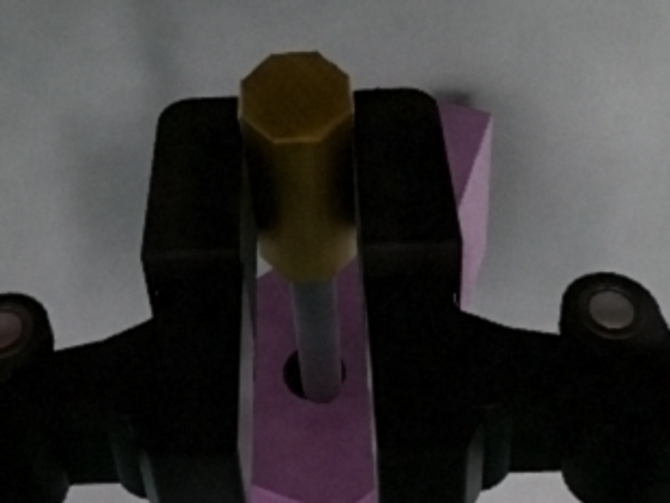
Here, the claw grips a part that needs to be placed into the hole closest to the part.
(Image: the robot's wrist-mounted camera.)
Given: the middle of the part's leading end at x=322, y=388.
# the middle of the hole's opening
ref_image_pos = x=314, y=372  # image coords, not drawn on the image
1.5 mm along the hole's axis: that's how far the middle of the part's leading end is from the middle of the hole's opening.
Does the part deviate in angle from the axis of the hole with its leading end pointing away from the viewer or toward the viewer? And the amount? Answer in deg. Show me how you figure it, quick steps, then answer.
If it were straight, the part would be seen about 34° from end-on
It's seen about 22° from end-on
Its tail end leans 34 - 22 = 12° toward the viewer, so its leading end points away from the viewer
Answer: 12 degrees away
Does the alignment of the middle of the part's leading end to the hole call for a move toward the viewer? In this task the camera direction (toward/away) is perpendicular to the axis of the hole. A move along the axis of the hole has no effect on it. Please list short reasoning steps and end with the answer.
Leading end at x=322, y=388, hole at x=314, y=372
Gap along the axis ≈ 1.5 mm
Pushed straight in, it lands at x=323, y=395
Its miss has a component of 24.2 px toward the viewer
Scale that way ≈ 6.88 px/mm
Offset = 24.2 / 6.88 = 3.5 mm
Answer: No
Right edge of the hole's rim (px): x=341, y=369
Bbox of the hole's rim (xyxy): [287, 348, 341, 396]
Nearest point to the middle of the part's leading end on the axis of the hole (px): x=313, y=365
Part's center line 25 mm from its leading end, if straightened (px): x=312, y=260
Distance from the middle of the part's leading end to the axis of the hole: 3.6 mm
